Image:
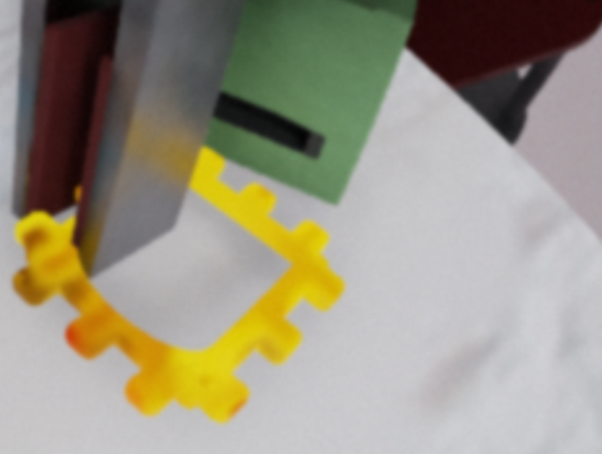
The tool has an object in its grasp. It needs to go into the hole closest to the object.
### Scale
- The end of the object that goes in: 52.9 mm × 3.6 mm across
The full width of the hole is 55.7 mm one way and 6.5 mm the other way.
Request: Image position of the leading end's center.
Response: (265, 192)
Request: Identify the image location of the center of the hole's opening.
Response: (186, 91)
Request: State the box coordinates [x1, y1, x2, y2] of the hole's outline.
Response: [74, 42, 307, 149]
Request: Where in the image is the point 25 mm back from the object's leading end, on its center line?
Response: (190, 258)
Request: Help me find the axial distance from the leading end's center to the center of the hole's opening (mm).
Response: 6
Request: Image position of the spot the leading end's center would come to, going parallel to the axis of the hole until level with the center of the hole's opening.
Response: (274, 174)
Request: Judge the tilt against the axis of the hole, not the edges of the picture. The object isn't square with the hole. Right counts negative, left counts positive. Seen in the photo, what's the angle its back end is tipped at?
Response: 15°
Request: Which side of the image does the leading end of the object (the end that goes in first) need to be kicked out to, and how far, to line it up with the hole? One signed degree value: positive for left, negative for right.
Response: 15°
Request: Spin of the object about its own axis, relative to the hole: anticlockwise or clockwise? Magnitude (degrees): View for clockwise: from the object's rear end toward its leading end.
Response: 0°
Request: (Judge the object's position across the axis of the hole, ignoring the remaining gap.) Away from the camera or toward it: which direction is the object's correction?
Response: Toward the camera.
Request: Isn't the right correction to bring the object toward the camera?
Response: Yes
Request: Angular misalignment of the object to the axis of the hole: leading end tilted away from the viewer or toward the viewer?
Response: Toward
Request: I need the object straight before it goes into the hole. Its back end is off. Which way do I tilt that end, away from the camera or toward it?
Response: Toward the camera.
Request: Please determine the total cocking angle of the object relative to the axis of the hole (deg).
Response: 16
